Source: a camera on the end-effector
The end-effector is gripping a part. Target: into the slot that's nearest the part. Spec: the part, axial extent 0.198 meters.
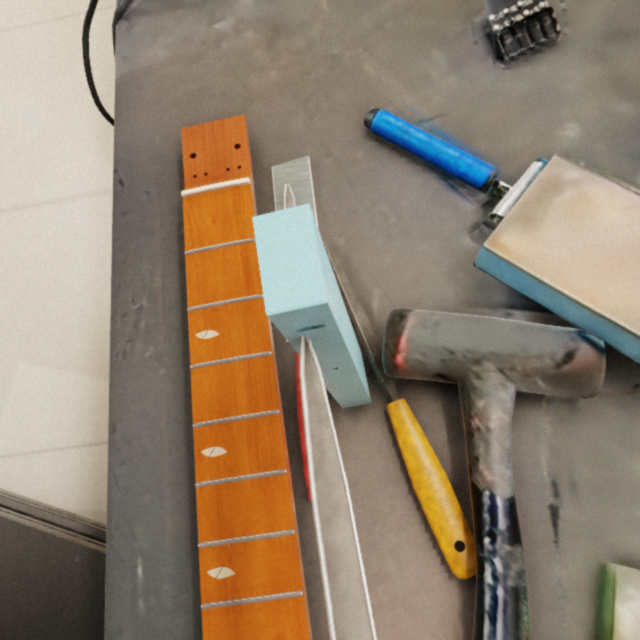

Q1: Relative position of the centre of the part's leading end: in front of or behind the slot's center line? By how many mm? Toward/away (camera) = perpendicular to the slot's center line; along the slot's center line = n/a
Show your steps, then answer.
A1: Leading end at (304, 336), slot at (310, 328)
Gap along the axis ≈ 0.5 mm
Pushed straight in, it lands at (304, 334)
Its miss has a component of 5.6 px away from the viewer
Scale that way ≈ 1.1 px/mm
Offset = 5.6 / 1.1 = 5.1 mm
=> behind, 5.1 mm
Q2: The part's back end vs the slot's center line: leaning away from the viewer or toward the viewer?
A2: toward
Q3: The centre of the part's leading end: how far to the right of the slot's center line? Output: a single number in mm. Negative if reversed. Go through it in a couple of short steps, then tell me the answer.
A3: Leading end at (304, 336), slot at (310, 328)
Gap along the axis ≈ 0.5 mm
Pushed straight in, it lands at (304, 334)
Its miss has a component of 7.3 px to the left
Scale that way ≈ 3.51 px/mm
Offset = 7.3 / 3.51 = 2.1 mm
=> -2.1
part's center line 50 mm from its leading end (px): (333, 518)
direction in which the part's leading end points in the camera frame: [-0.16, -0.89, 0.43]
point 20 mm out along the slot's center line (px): (322, 397)
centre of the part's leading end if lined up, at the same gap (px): (310, 329)
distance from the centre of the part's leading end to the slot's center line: 5.5 mm
